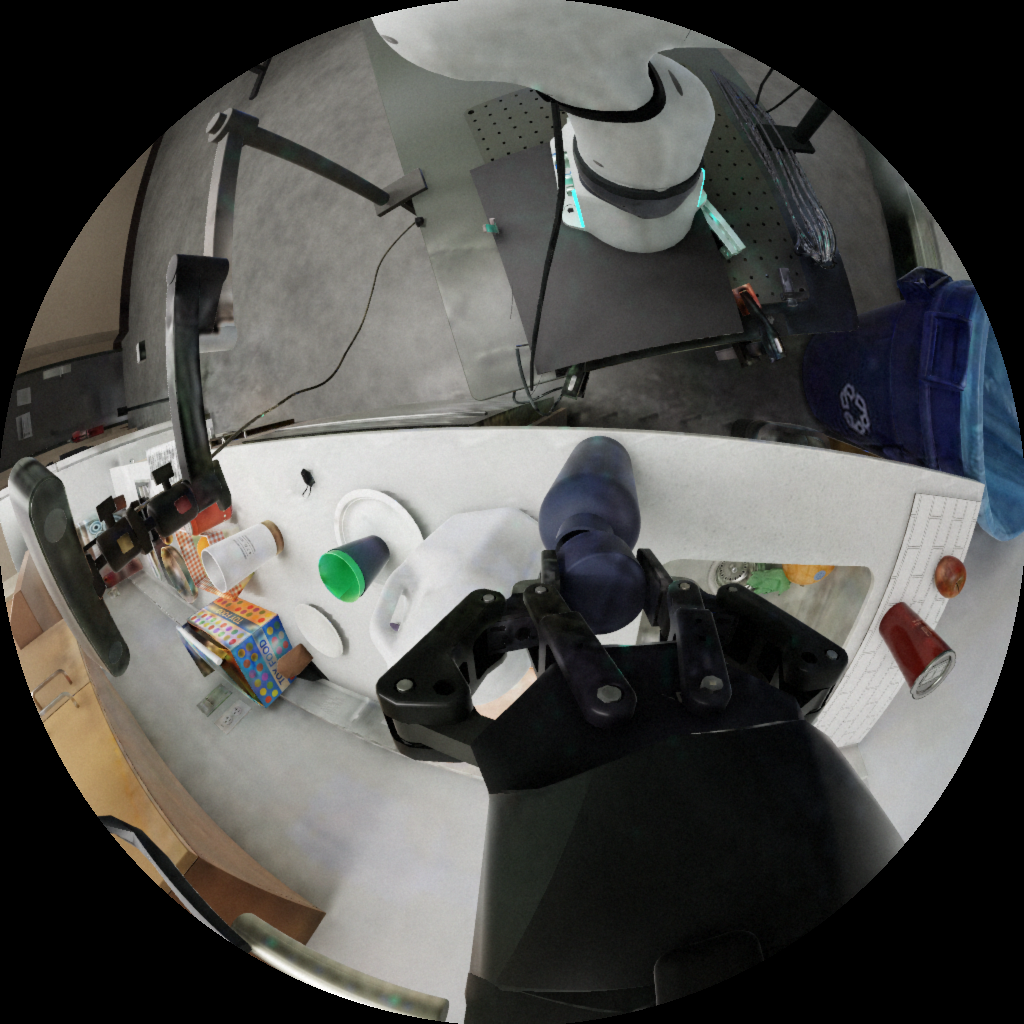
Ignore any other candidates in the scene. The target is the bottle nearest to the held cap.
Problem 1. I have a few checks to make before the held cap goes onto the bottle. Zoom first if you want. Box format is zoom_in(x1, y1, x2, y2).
zoom_in(510, 480, 660, 630)
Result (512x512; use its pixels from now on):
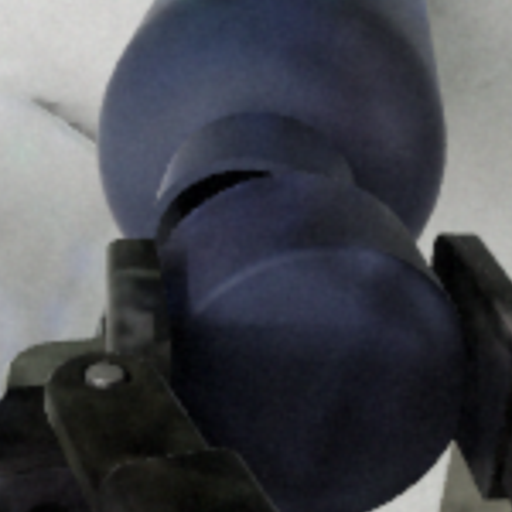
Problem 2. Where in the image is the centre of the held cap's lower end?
(284, 305)
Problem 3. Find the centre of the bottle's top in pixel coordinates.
(247, 257)
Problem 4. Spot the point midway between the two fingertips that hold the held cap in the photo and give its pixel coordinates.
(289, 293)
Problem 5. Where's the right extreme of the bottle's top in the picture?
(354, 276)
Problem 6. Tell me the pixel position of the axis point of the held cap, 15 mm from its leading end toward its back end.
(301, 353)
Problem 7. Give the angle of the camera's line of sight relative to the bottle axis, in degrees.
28
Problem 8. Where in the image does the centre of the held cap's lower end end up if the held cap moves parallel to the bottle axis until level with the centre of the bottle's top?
(295, 230)
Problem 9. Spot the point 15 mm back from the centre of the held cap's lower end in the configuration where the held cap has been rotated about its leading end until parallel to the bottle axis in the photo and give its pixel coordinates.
(276, 360)
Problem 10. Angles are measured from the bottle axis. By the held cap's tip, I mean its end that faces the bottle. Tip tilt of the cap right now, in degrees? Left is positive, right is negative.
+12°
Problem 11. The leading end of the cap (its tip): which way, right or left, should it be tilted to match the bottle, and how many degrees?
Right, 12°
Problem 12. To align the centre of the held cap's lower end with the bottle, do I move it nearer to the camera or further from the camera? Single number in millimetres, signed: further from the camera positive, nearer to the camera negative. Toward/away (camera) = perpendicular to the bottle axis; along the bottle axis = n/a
6.6
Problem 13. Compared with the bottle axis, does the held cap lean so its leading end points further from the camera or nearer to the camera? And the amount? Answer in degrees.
6 deg further
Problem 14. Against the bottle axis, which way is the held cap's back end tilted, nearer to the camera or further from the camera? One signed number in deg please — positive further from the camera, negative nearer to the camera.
-6
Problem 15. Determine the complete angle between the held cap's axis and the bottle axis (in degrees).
14
